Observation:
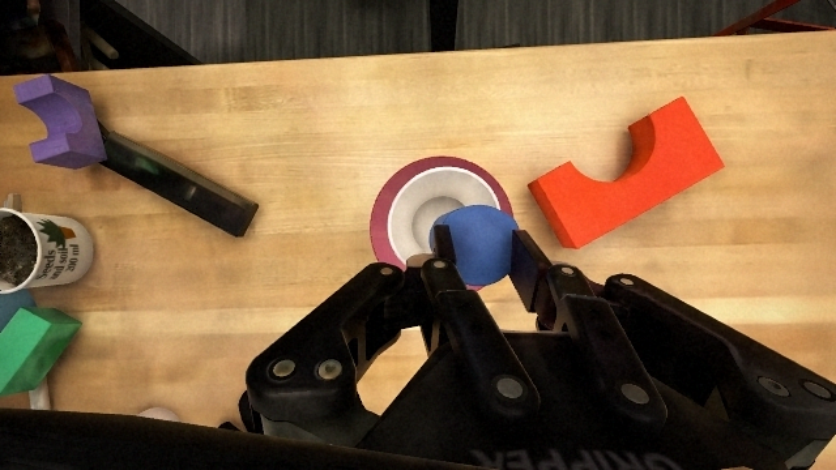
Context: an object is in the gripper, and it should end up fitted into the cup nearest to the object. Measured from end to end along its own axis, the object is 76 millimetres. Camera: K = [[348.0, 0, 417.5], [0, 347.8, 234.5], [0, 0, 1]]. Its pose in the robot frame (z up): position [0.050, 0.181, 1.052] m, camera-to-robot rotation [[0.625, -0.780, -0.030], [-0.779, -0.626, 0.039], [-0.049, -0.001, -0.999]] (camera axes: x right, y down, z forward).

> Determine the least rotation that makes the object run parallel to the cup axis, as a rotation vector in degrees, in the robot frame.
[-5, -2, 0]
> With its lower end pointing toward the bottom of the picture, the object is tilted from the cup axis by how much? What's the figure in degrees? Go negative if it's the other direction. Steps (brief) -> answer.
Lower end at (458, 239)
50 mm back along its center line: (472, 242)
If it were straight, that would be at (464, 240)
The difference has a component of 2.5 px toward the bottom of the picture
At about 1.85 px/mm, that's 2.5 / 1.85 = 1.4 mm
Its upper end leans asin(1.4 / 50) = 2° that way, so its lower end points toward the top of the picture
Answer: -2
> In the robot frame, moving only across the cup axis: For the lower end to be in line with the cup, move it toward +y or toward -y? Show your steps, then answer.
Move to the right ≈ -9.6 mm, along [0.63, -0.78, 0.00]
Move toward the bottom of the picture ≈ -11.3 mm, along [-0.78, -0.63, 0.00]
y: -9.6 × -0.78 + -11.3 × -0.63 = 14.6 mm
Answer: +y
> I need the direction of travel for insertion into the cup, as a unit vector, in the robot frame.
[0.00, 0.00, -1.00]
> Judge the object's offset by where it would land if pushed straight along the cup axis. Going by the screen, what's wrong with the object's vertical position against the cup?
It's low
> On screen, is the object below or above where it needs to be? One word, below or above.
below
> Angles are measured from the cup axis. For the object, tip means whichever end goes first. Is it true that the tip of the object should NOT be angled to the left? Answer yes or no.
yes
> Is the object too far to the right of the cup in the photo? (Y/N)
Y
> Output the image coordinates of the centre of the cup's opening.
(443, 222)
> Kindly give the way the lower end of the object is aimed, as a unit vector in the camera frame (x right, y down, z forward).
[-0.04, -0.03, 1.00]
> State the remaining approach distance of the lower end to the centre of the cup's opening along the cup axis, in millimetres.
Can't tell exactly from nearly end-on: about 0 to 18 mm. A look from the side would settle it.
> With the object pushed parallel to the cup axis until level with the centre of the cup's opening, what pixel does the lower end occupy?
(457, 238)
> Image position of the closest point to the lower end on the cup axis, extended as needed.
(444, 222)
